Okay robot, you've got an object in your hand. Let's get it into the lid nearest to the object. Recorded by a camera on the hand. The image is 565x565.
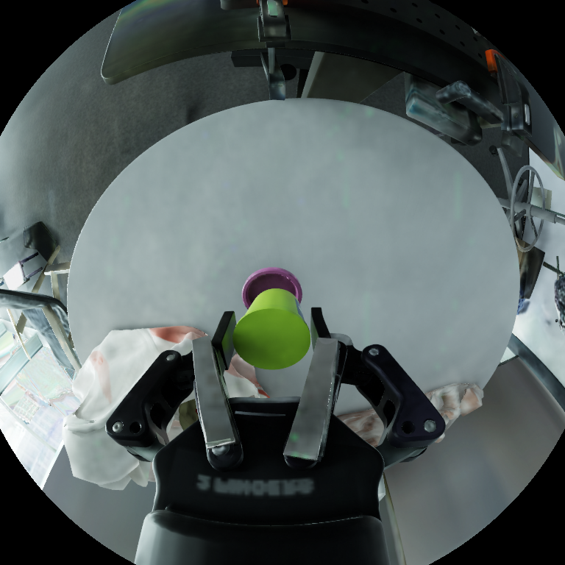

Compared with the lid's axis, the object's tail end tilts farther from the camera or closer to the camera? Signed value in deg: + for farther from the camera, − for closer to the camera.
-6
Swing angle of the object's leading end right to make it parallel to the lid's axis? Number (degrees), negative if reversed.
-1
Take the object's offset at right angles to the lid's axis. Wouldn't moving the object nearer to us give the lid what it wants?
Yes
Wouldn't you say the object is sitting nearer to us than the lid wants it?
No
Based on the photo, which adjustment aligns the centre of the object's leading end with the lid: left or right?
Left
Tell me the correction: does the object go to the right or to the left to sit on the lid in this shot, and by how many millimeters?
To the left, 3.9 millimeters
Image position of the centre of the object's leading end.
(276, 309)
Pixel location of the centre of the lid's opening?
(271, 296)
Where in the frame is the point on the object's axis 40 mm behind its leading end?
(274, 335)
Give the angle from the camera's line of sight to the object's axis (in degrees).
25°
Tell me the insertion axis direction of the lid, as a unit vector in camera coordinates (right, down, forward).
[-0.01, -0.41, 0.91]
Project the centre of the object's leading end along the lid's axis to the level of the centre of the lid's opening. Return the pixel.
(276, 301)
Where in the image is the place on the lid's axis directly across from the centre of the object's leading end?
(271, 304)
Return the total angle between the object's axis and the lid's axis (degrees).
6°
